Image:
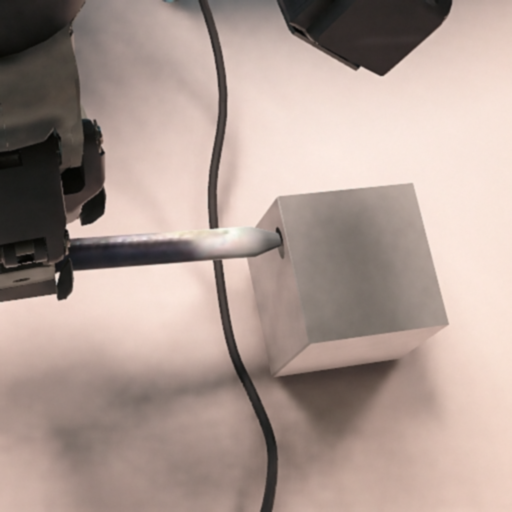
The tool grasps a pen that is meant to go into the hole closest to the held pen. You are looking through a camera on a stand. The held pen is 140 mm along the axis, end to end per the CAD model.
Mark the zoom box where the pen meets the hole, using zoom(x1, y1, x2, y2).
zoom(180, 160, 340, 320)
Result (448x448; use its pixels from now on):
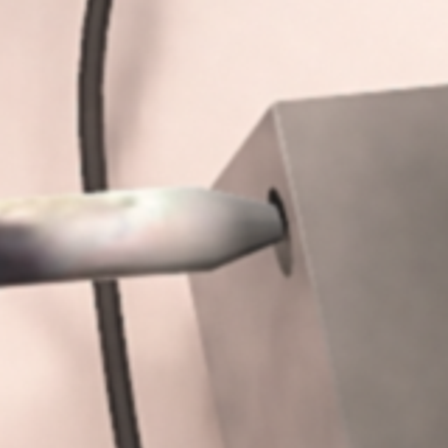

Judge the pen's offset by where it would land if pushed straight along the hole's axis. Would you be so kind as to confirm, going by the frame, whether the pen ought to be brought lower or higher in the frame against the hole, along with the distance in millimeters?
Lower, 1.2 mm

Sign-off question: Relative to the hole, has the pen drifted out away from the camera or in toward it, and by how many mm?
In toward the camera, 6.4 mm

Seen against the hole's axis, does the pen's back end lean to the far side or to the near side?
near side

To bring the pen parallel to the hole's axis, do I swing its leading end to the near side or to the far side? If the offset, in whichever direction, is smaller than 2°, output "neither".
near side

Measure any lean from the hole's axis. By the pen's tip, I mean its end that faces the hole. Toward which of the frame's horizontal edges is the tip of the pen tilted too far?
Toward the bottom edge

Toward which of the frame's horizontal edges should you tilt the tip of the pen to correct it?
Toward the top edge
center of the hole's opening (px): (280, 232)
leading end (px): (276, 223)
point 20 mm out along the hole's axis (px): (128, 249)
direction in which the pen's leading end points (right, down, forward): [0.91, -0.07, 0.42]
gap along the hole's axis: 2.5 mm
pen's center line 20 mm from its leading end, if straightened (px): (122, 240)
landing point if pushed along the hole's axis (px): (295, 221)
